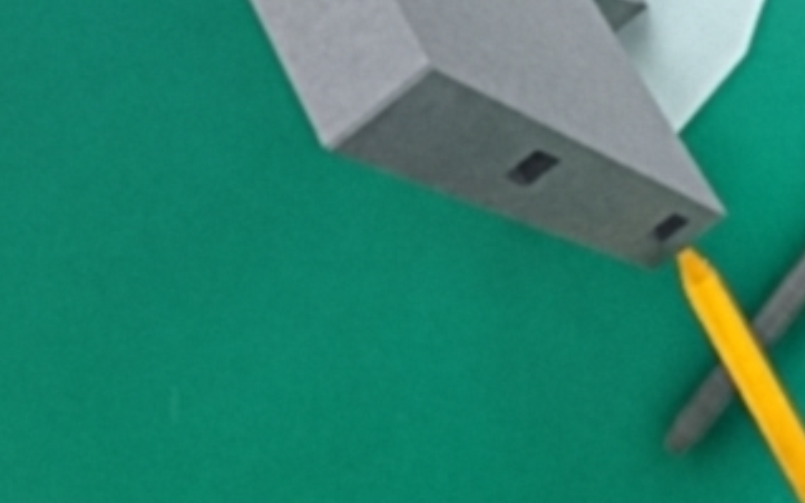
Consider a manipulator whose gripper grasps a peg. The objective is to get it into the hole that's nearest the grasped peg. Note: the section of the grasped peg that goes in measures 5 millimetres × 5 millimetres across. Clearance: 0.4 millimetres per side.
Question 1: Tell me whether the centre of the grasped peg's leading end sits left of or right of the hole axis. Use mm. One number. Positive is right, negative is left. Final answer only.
0.5
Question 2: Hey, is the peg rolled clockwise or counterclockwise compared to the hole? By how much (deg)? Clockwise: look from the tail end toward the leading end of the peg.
Can't tell exactly from this view: somewhere between 20° clockwise and 14° counterclockwise. I'd look again from closer, or from another side.
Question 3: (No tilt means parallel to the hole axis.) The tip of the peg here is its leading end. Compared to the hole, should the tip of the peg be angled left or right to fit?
Left.
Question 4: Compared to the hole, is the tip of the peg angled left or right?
Right.
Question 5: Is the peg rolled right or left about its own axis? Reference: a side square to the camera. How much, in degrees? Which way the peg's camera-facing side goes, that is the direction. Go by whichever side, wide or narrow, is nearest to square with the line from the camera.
Can't tell exactly from this view: probably between 33° left and 1° right. I'd look again from closer, or from another side.
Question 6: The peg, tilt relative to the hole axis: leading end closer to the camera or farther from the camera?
Closer
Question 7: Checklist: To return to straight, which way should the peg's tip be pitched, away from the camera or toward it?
The tip should be pitched 6° away from the camera.
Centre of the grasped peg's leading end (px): (685, 251)
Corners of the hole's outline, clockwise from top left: (643, 236), (673, 212), (691, 220), (661, 243)
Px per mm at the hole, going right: 6.9
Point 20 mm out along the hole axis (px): (733, 338)
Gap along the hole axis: 4.7 mm
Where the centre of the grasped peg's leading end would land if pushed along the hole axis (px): (670, 226)
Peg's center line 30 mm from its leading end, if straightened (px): (788, 422)
